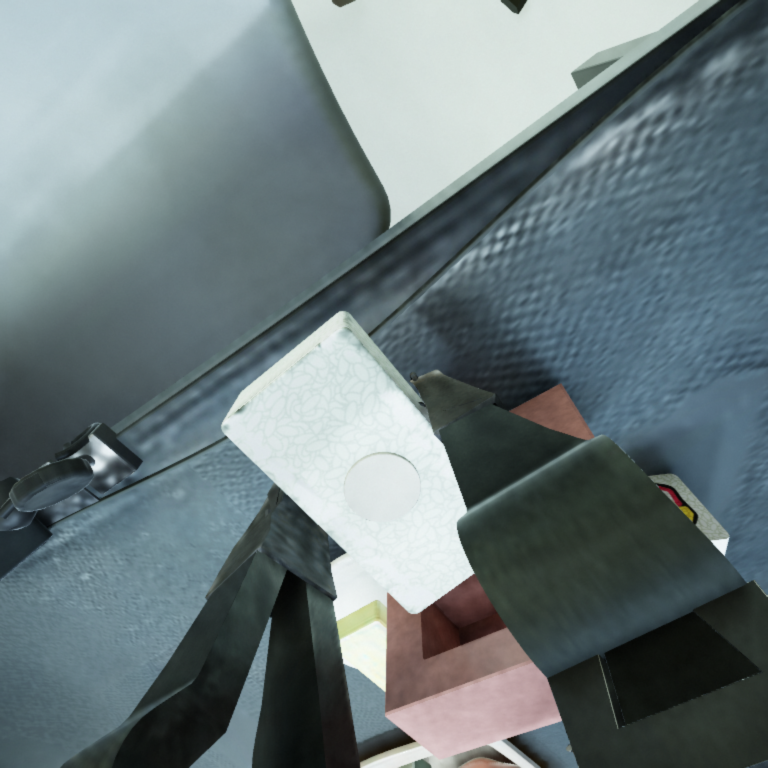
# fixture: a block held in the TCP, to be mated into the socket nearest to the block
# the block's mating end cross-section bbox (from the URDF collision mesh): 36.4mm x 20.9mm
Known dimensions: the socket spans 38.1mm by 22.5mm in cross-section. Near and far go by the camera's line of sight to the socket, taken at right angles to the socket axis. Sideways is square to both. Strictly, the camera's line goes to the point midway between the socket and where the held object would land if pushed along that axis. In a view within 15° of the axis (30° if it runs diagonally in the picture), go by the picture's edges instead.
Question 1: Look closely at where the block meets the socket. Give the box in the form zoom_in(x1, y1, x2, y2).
zoom_in(270, 300, 730, 760)
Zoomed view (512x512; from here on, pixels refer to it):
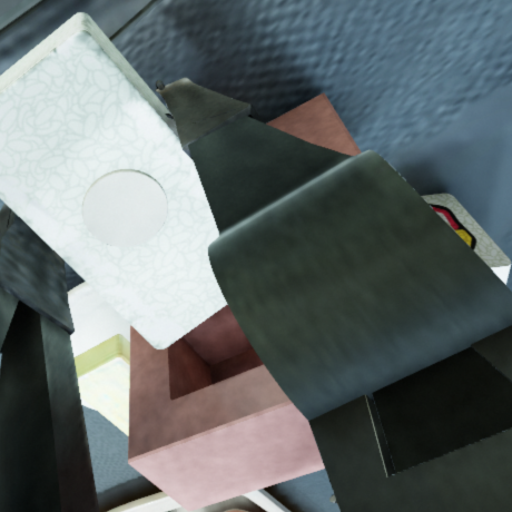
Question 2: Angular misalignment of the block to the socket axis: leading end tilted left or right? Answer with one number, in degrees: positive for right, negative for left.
2
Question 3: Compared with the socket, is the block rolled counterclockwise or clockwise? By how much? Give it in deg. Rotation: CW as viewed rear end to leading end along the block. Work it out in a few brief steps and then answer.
Across its leading end, its midline runs from (154, 322) to (269, 238)
Matched to the socket, that would run from (153, 311) to (273, 247)
So it's rolled about 11° counterclockwise
So: counterclockwise, 11°
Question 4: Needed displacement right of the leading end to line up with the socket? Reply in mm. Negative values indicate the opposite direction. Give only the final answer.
-4.4
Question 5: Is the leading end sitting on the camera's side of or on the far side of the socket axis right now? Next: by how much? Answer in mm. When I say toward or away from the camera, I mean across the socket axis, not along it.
far side, 3.2 mm
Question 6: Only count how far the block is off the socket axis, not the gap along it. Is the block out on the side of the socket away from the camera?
Yes
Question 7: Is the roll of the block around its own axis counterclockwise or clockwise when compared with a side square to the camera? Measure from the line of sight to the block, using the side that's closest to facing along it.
clockwise
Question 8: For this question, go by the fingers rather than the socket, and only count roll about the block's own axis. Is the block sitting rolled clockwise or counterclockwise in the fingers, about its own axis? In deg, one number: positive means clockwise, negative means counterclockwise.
-7
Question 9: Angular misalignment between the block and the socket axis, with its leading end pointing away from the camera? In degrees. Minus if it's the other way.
-6
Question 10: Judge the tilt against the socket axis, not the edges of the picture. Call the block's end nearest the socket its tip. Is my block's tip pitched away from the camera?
No.
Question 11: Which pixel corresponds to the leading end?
(211, 281)
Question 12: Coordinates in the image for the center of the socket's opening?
(232, 331)
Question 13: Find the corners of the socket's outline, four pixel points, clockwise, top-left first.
(166, 321), (290, 266), (315, 344), (170, 401)
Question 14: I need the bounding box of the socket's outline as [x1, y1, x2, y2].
[166, 266, 315, 401]
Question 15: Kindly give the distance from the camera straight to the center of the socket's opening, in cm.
15.0 cm
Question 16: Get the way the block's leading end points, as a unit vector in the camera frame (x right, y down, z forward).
[0.63, 0.72, 0.29]
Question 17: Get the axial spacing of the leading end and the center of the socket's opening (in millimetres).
13.4 mm
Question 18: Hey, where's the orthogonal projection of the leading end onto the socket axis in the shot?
(204, 300)
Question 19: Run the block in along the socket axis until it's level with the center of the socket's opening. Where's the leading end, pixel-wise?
(238, 311)
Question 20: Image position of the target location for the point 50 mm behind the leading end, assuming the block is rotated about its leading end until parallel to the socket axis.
(88, 141)
